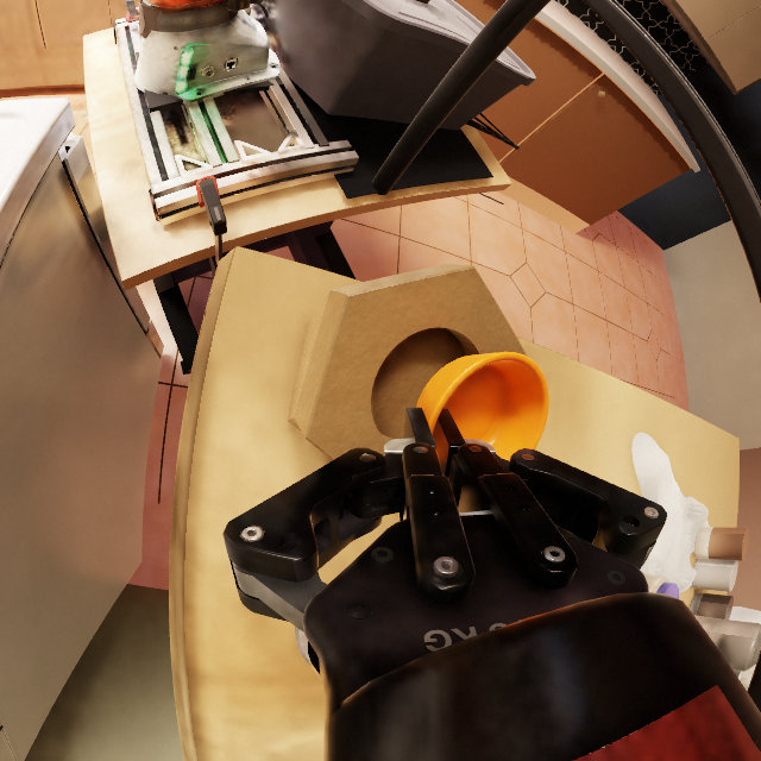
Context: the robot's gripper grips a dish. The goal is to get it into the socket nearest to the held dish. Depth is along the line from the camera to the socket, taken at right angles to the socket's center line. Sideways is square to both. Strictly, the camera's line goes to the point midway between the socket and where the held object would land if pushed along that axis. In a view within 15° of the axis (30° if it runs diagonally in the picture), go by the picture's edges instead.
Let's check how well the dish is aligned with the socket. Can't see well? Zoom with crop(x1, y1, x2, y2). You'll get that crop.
crop(310, 310, 540, 540)
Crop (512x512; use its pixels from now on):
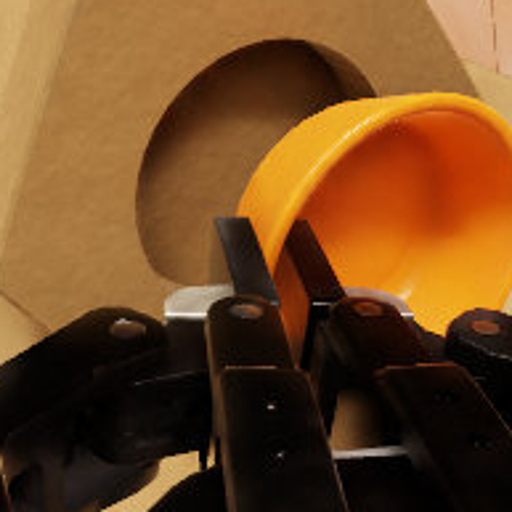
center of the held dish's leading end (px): [338, 221]
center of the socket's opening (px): [272, 184]
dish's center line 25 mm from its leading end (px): [403, 265]
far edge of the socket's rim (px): [360, 240]
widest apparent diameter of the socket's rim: 293 px
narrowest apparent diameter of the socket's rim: 233 px
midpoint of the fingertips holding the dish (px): [257, 256]
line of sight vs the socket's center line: 37°
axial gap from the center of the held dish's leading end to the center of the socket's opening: 18.1 mm
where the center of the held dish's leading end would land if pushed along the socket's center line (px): [298, 196]
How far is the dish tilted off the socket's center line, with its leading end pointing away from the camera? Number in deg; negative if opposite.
-1
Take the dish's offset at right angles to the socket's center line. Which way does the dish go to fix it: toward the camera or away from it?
Toward the camera, 9.1 mm.
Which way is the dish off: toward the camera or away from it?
Away from the camera, 9.1 mm.
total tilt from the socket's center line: 1°
